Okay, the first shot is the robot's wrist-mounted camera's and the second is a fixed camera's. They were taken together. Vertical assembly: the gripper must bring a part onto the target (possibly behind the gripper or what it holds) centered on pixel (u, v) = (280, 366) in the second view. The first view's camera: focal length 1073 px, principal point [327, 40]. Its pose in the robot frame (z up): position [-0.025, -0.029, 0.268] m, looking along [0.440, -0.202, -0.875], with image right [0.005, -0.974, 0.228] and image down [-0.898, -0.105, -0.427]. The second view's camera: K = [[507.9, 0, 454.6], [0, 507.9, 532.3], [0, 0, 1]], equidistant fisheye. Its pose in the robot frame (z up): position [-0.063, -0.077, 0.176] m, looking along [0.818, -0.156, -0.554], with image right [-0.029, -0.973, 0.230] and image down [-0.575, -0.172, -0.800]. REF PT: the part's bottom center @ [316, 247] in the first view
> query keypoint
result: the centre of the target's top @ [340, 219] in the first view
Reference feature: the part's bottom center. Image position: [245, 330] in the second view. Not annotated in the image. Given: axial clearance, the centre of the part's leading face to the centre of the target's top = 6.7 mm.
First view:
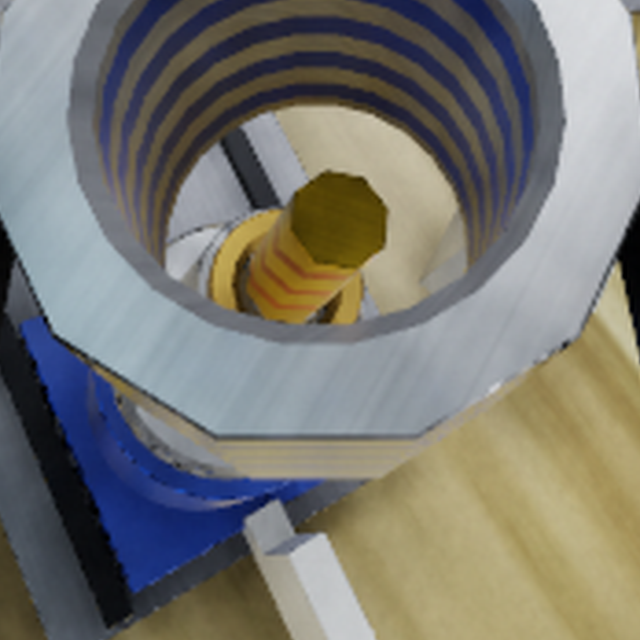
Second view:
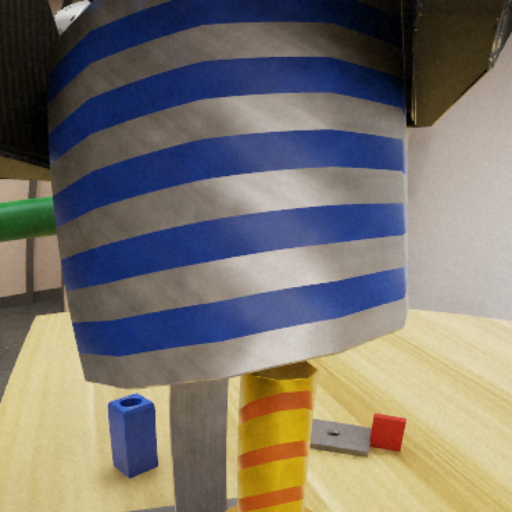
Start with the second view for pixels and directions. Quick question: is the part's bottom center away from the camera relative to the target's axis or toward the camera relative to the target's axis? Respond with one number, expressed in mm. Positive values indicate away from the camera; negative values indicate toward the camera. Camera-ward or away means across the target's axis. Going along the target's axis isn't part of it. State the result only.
-3.9

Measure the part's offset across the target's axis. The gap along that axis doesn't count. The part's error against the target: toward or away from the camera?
Toward

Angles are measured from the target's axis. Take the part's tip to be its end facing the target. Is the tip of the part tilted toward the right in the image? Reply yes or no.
yes

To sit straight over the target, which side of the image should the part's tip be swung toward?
Left

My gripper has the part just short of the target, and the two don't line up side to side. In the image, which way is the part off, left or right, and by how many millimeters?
Left, 5.7 mm

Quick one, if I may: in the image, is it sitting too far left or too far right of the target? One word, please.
left

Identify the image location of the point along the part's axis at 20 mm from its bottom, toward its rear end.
[232, 192]

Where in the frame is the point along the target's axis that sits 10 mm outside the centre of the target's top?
[287, 304]

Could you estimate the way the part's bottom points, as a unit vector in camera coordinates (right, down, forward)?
[-0.01, 0.81, 0.59]

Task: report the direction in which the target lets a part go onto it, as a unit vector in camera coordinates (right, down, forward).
[-0.23, 0.80, 0.55]

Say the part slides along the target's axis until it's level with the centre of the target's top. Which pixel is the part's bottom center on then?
[242, 373]

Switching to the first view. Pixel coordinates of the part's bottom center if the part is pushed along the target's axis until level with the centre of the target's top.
[303, 263]
